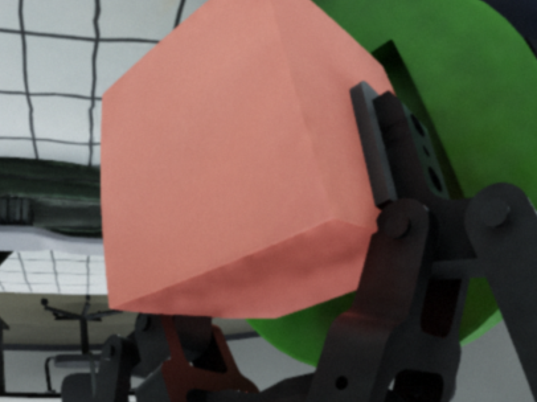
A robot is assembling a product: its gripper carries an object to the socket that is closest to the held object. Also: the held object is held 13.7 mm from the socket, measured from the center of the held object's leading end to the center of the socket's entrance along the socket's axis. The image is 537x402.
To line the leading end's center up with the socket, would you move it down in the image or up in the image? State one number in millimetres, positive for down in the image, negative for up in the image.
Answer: -12.8
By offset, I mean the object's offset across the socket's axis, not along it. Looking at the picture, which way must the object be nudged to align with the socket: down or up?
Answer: Up
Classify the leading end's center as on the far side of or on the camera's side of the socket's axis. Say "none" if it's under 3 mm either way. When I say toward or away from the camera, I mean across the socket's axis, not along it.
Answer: Camera's side
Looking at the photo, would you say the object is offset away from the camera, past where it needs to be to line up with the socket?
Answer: No
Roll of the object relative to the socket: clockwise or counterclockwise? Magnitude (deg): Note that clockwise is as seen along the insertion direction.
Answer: 1 degree clockwise
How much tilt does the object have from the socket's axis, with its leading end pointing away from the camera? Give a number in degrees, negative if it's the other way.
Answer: 1
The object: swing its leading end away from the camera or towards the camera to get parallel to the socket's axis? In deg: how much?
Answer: 1 degree towards
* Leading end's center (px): [332, 193]
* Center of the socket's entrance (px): [346, 160]
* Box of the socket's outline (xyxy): [259, 36, 468, 285]
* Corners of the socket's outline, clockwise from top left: [259, 127], [392, 36], [468, 206], [295, 285]
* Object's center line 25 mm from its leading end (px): [288, 177]
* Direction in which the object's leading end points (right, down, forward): [0.62, 0.35, 0.70]
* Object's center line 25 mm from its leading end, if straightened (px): [286, 178]
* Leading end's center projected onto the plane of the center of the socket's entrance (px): [353, 200]
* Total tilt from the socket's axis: 2 degrees
